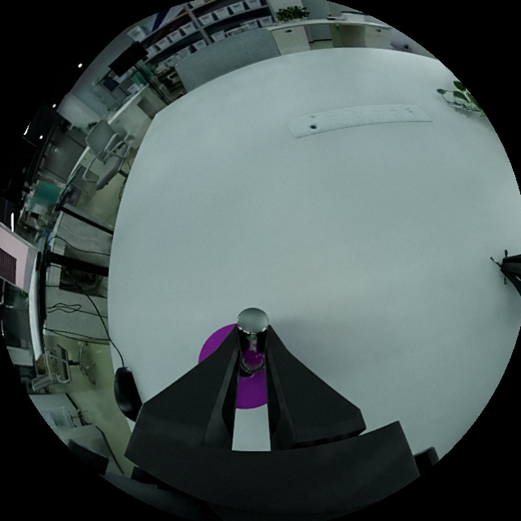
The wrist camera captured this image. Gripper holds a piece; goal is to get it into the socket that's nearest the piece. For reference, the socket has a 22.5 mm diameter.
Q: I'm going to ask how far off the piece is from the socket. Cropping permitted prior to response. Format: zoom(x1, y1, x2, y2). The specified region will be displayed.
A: zoom(190, 300, 290, 400)
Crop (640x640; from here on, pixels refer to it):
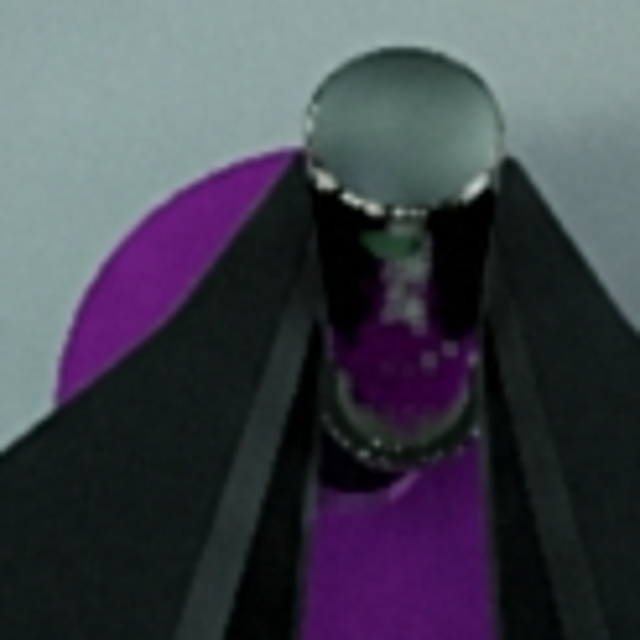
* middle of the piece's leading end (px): [402, 396]
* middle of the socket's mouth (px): [339, 424]
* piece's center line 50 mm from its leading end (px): [403, 215]
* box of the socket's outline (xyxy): [246, 334, 434, 513]
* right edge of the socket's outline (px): [434, 426]
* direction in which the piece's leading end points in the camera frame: [-0.04, 0.75, 0.66]
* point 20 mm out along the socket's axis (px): [326, 429]
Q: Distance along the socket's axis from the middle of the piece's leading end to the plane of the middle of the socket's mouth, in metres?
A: Hard to tell when looking along the axis: about 0.0000 to 0.0100 m. A side view would settle it.
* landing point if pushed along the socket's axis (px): [403, 396]
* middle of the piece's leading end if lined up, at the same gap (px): [336, 425]
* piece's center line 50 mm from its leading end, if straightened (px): [388, 398]
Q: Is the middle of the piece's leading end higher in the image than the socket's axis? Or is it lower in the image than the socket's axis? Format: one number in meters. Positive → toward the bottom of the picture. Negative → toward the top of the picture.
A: -0.0037
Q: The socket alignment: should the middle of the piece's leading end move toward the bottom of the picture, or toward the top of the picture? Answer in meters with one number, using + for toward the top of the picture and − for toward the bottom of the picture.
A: -0.0037
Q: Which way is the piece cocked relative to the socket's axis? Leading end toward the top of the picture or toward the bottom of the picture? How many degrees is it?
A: down, 17°
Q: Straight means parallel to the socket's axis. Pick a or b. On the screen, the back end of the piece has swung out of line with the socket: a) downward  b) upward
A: b
